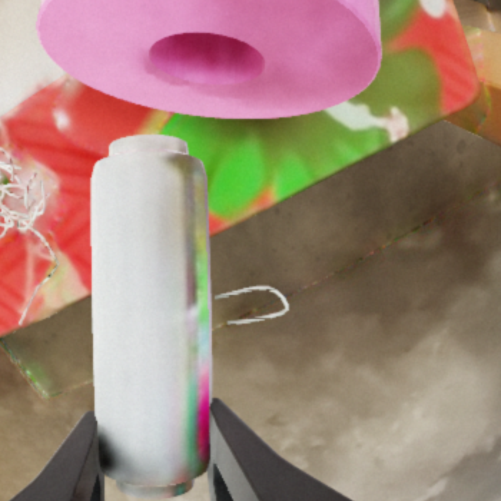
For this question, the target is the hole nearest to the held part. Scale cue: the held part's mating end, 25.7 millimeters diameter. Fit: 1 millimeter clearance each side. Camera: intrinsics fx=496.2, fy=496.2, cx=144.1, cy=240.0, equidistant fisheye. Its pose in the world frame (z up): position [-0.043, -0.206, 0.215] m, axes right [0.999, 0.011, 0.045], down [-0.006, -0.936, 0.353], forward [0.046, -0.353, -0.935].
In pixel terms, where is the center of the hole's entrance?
[206, 60]
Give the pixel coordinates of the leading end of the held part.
[148, 146]
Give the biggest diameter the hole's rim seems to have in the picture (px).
117
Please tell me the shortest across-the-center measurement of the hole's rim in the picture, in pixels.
51
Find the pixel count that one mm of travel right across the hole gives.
4.2
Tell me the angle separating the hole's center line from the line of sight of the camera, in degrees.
64
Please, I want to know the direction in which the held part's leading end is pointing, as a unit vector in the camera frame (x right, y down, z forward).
[-0.02, -1.00, 0.10]
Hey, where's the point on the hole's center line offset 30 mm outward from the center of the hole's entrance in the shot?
[194, 182]
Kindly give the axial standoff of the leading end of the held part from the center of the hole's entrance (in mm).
22.8
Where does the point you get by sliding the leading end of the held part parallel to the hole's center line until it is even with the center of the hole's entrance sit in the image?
[160, 56]
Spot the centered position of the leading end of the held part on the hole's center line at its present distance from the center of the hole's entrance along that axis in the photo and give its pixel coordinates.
[197, 151]
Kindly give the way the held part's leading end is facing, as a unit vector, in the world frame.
[-0.01, 0.90, -0.44]
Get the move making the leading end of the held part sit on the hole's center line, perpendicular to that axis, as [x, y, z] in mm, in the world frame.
[10.9, -0.8, 1.9]
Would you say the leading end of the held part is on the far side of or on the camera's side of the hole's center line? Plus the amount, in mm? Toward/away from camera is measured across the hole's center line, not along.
0.6 mm to the far side
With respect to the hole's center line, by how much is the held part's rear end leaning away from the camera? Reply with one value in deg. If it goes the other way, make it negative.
-1
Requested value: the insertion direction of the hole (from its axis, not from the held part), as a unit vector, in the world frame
[0.13, 0.90, -0.42]
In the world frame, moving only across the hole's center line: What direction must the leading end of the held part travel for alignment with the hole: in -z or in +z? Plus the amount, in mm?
1.9 mm +z
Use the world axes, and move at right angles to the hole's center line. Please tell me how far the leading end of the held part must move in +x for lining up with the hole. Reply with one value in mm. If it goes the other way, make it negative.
10.9
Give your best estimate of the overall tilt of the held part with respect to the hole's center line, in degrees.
8
